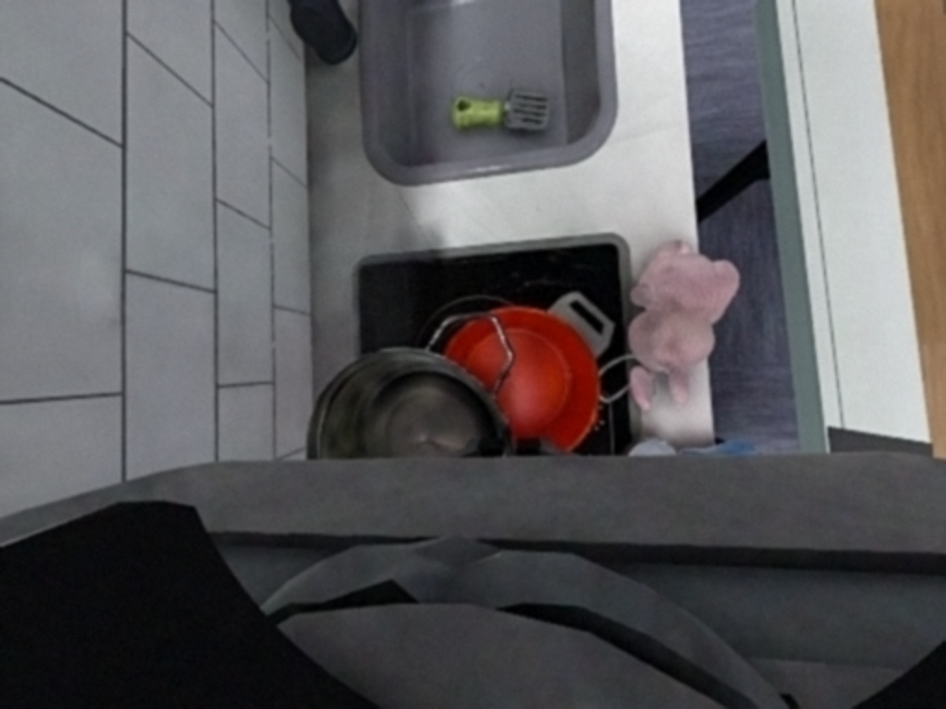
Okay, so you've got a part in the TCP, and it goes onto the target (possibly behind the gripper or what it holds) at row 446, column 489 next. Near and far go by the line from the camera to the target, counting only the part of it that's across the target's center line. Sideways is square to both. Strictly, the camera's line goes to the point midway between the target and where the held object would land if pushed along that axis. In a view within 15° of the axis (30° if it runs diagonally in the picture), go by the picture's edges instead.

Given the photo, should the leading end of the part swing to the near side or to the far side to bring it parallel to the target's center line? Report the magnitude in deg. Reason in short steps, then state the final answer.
Leading end at [428, 439]
20 mm back along its center line: [412, 453]
If it were straight, that would be at [416, 450]
The difference has a component of 5.3 px to the far side
At about 2.12 px/mm, that's 5.3 / 2.12 = 2.5 mm
Its rear end leans asin(2.5 / 20) = 7° that way, so its leading end points to the near side
Answer: 7° to the far side

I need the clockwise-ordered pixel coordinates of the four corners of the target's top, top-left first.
[357, 265], [619, 241], [645, 660], [368, 639]

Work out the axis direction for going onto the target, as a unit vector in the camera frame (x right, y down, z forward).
[0.13, 0.03, 0.99]

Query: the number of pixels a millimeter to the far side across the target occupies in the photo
1.5

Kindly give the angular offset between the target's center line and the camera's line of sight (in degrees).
16

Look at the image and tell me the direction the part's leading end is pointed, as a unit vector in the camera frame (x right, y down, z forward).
[0.22, -0.06, 0.97]

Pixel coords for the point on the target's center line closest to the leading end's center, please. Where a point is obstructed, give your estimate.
[483, 471]

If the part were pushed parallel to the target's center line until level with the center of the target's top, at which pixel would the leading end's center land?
[446, 422]
